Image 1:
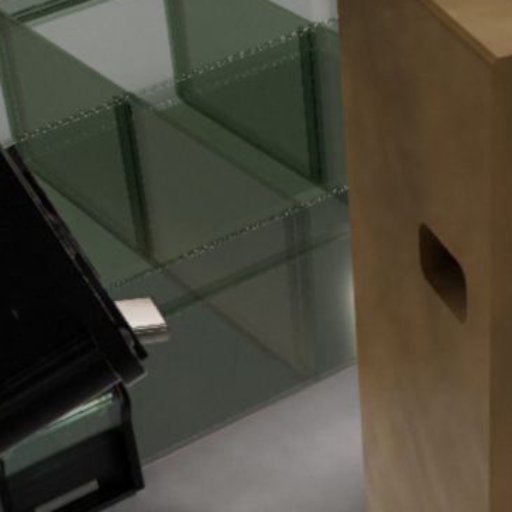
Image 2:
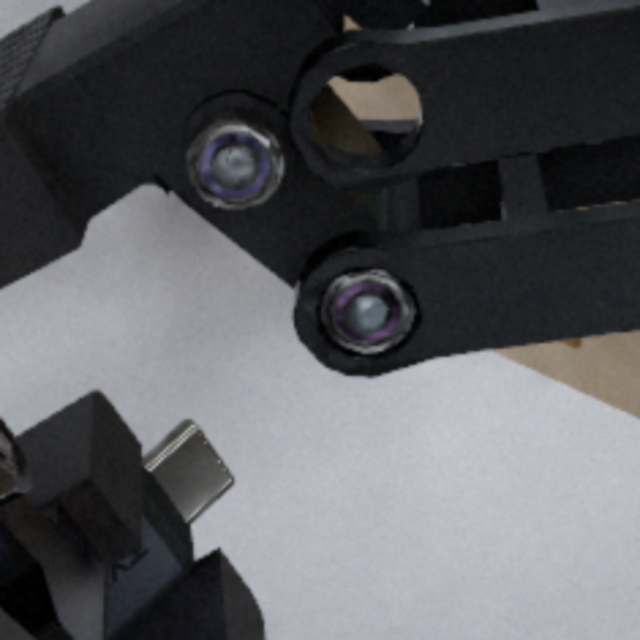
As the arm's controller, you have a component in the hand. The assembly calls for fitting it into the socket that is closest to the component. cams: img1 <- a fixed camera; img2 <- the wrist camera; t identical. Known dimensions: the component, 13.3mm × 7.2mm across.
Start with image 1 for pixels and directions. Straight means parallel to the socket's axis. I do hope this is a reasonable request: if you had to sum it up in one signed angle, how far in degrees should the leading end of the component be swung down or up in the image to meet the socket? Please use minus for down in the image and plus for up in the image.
+7°
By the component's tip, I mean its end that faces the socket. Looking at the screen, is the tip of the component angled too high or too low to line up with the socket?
Too low
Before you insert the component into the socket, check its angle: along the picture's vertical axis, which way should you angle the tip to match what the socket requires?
Up
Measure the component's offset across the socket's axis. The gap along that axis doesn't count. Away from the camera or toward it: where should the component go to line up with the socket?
Toward it
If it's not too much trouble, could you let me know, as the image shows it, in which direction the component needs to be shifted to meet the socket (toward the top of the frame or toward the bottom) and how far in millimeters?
Toward the bottom of the frame, 3.2 mm
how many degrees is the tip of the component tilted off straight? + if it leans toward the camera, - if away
-9°
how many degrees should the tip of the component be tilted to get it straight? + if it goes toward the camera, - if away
+9°
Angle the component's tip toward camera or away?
toward
